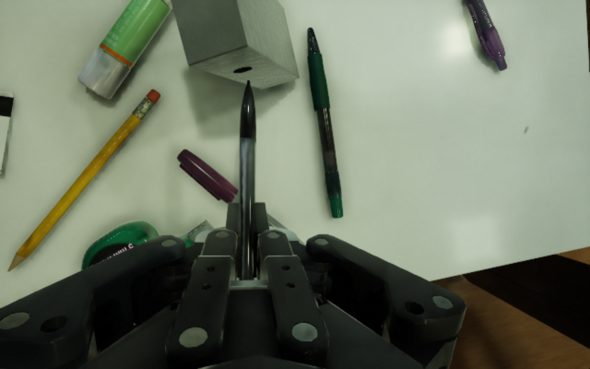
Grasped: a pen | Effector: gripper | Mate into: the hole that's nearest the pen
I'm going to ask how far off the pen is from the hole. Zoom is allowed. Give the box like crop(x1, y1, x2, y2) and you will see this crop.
crop(210, 40, 330, 160)
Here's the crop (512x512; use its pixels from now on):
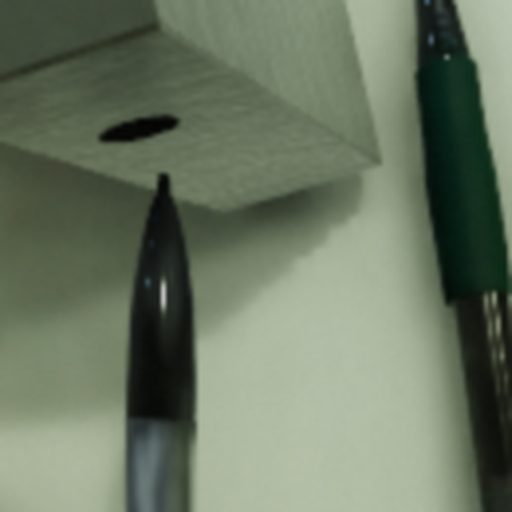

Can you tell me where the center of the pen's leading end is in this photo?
(164, 174)

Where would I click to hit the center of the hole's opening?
(139, 129)

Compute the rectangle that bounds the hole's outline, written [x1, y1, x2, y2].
[98, 115, 180, 142]

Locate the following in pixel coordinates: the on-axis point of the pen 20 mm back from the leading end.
(161, 348)

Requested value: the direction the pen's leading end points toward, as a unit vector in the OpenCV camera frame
[0.03, -0.99, -0.10]

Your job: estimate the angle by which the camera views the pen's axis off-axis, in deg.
79

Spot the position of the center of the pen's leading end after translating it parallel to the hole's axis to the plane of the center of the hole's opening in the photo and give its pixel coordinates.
(152, 125)

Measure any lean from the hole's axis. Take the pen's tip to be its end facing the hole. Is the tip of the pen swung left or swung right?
It's swung right.

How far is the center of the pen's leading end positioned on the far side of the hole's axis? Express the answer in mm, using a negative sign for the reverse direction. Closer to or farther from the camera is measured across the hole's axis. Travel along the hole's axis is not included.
-0.5
